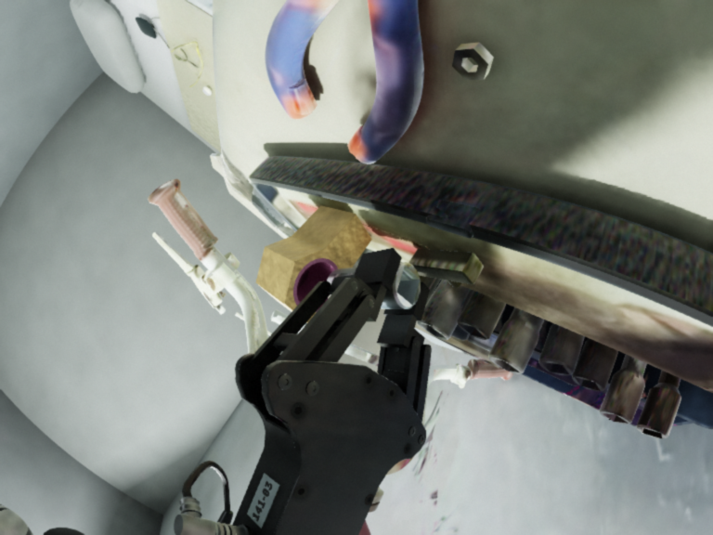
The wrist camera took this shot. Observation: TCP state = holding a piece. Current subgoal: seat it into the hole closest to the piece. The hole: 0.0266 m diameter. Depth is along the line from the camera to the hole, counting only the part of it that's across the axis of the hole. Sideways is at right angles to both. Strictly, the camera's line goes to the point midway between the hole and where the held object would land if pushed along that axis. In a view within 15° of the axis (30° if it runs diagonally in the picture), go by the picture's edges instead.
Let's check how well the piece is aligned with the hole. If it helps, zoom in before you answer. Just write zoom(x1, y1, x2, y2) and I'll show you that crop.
zoom(240, 180, 440, 380)
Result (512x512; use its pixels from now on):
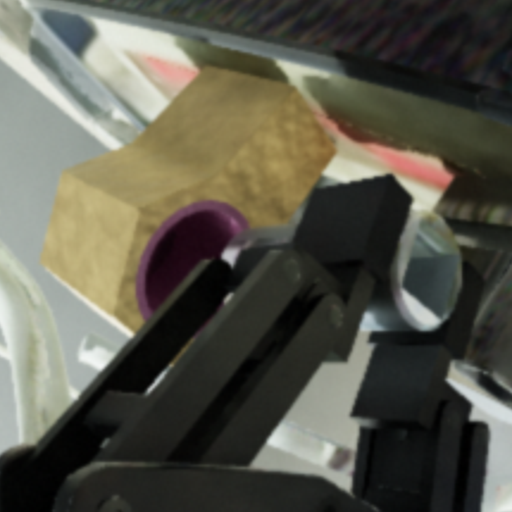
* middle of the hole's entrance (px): (198, 271)
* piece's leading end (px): (254, 277)
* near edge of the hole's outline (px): (153, 248)
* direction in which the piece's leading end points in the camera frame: [-0.70, 0.07, 0.71]
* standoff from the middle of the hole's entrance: 7.3 mm
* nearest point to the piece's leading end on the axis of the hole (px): (219, 283)
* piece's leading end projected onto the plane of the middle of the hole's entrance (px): (233, 265)
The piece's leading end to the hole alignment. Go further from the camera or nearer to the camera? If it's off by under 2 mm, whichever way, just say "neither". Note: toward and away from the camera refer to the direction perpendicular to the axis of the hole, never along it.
nearer
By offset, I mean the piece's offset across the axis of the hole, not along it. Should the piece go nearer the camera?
Yes
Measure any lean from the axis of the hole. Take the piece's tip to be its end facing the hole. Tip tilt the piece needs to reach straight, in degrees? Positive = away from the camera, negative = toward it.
-8.7°
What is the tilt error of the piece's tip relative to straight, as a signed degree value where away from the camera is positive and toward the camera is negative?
+8.7°
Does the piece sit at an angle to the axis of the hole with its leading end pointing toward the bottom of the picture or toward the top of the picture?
down
